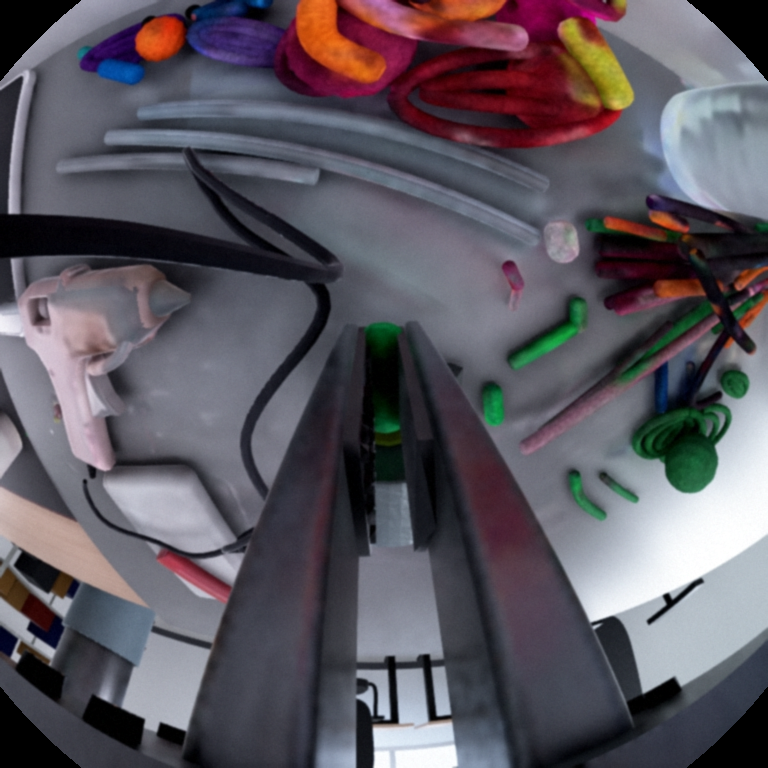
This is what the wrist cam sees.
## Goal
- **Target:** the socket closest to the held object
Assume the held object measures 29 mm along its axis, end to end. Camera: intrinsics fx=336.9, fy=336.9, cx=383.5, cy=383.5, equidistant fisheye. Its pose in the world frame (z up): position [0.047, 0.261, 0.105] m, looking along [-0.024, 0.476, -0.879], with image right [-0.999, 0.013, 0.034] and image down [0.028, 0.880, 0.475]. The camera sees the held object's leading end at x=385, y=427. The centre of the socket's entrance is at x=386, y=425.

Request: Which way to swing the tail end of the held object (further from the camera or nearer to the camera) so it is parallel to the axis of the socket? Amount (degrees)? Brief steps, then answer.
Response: If it were straight, the held object would be seen about 54° from end-on
It's seen about 59° from end-on
Its tail end leans 59 - 54 = 5° further from the camera, so its leading end points nearer to the camera
Answer: 5° nearer
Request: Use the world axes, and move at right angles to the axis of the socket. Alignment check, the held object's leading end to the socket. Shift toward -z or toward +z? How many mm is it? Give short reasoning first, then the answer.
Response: Move to the right ≈ 0.3 mm, along [-1.00, 0.00, 0.03]
Move further from the camera ≈ 10.3 mm, along [-0.03, 0.00, -1.00]
z: 0.3 × 0.03 + 10.3 × -1.0 = -10.3 mm
Answer: 10.3 mm -z
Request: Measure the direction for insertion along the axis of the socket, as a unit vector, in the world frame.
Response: [0.00, 1.00, 0.00]
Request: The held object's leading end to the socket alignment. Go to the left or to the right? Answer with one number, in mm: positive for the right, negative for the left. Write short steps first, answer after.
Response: Leading end at x=385, y=427, socket at x=386, y=425
Gap along the axis ≈ 6.7 mm
Pushed straight in, it lands at x=386, y=446
Its miss has a component of 0.9 px to the left
Scale that way ≈ 3.35 px/mm
Offset = 0.9 / 3.35 = 0.3 mm
Answer: 0.3
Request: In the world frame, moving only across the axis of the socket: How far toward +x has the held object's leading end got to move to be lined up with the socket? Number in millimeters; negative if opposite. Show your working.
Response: Move to the right ≈ 0.3 mm, along [-1.00, 0.00, 0.03]
Move further from the camera ≈ 10.3 mm, along [-0.03, 0.00, -1.00]
x: 0.3 × -1.0 + 10.3 × -0.03 = -0.6 mm
Answer: -0.6
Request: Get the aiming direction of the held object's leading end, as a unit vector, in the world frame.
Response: [-0.02, 1.00, 0.08]
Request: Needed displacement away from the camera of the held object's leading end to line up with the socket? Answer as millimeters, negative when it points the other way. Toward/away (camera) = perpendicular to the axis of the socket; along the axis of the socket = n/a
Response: 10.3
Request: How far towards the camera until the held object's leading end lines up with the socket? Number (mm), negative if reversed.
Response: -10.3
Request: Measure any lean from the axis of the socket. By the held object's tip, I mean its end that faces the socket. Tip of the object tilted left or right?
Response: Right
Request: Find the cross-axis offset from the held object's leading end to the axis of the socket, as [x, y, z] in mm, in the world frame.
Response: [-0.6, 0.0, -10.2]
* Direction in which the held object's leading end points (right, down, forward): [0.04, 0.91, 0.41]
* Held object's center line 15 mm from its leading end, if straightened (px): x=385, y=378
